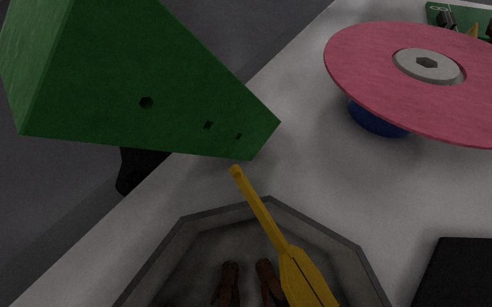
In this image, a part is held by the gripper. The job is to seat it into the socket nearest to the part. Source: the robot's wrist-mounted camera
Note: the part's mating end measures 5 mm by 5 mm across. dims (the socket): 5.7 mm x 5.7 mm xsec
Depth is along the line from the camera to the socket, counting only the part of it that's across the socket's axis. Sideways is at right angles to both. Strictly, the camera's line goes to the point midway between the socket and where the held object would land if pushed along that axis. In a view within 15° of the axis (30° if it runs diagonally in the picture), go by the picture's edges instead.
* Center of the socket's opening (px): (207, 125)
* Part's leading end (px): (232, 166)
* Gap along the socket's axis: 25 mm
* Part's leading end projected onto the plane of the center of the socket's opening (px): (206, 140)
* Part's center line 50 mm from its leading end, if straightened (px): (303, 236)

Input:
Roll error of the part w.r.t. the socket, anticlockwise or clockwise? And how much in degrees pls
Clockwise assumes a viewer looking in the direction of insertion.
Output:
Hard to tell from this view: probably between 9° clockwise and 34° anticlockwise. I'd look again from closer, or from another side.

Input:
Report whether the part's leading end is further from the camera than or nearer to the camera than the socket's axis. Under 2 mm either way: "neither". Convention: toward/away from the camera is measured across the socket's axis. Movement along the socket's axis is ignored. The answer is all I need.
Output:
Further

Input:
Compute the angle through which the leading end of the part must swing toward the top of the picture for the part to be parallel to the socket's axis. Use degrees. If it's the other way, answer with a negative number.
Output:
-13

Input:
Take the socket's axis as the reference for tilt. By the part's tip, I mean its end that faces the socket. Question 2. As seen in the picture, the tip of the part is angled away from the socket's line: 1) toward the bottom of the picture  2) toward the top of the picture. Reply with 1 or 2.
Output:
2
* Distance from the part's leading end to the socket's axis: 12 mm
